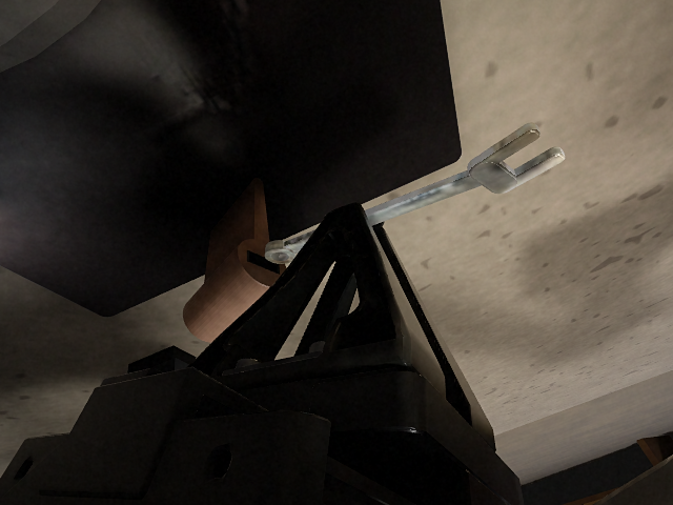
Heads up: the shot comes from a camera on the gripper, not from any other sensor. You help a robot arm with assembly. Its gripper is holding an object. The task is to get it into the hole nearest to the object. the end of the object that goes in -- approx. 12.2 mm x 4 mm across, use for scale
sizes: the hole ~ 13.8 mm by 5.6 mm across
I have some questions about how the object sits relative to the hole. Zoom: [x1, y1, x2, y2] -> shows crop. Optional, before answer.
[230, 190, 340, 300]
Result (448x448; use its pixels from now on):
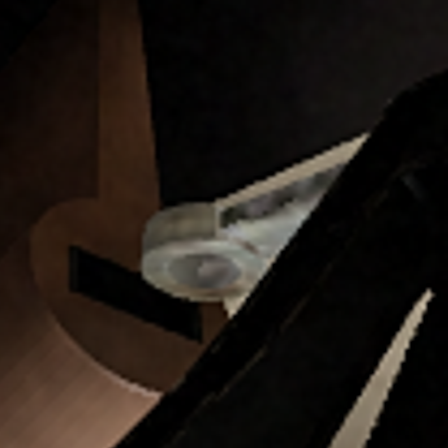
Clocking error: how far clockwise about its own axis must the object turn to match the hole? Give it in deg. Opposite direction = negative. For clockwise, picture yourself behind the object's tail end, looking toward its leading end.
+4
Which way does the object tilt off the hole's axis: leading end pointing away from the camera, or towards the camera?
away
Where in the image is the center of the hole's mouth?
(136,294)
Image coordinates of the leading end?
(158,271)
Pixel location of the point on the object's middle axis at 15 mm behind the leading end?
(274,227)
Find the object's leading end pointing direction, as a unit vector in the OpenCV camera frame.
[-0.83, 0.29, 0.48]
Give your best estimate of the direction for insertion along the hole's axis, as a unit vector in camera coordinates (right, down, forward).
[-0.66, 0.59, 0.47]
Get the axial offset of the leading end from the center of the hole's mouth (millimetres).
4.0 mm
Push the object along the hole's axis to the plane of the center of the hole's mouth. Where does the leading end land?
(136,294)
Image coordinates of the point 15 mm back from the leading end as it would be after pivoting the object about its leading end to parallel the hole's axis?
(248,180)
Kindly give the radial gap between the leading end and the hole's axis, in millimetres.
0.0 mm
